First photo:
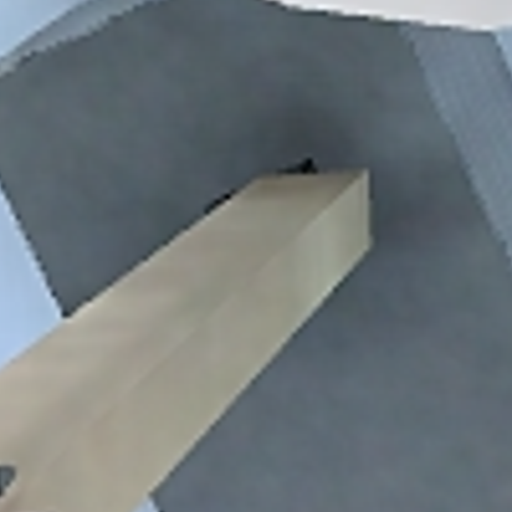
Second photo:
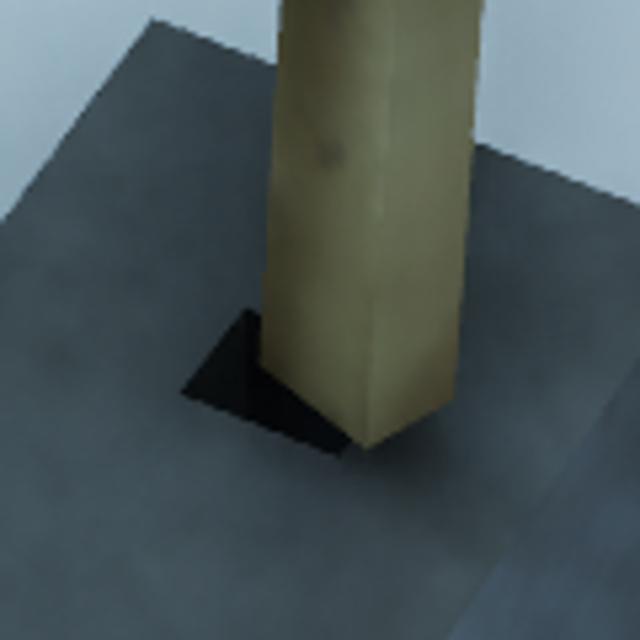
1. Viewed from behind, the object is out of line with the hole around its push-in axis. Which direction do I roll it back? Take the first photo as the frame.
Counterclockwise
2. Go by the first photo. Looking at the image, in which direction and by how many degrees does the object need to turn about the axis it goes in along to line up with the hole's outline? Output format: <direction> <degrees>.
counterclockwise 20.2
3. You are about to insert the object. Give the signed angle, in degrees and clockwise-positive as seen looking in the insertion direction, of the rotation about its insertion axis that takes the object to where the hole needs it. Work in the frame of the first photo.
-20.2°
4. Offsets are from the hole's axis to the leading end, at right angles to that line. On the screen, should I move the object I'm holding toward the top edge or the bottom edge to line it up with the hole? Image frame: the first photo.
bottom
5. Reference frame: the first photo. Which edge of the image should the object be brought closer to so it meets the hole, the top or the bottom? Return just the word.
bottom
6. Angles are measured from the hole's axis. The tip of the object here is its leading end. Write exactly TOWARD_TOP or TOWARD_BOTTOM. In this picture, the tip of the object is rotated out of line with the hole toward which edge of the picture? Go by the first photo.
TOWARD_BOTTOM
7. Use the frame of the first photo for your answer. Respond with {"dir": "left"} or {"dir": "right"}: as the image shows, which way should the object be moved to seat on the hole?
{"dir": "left"}
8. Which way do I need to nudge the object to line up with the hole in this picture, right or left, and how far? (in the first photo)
Left, 3.6 mm
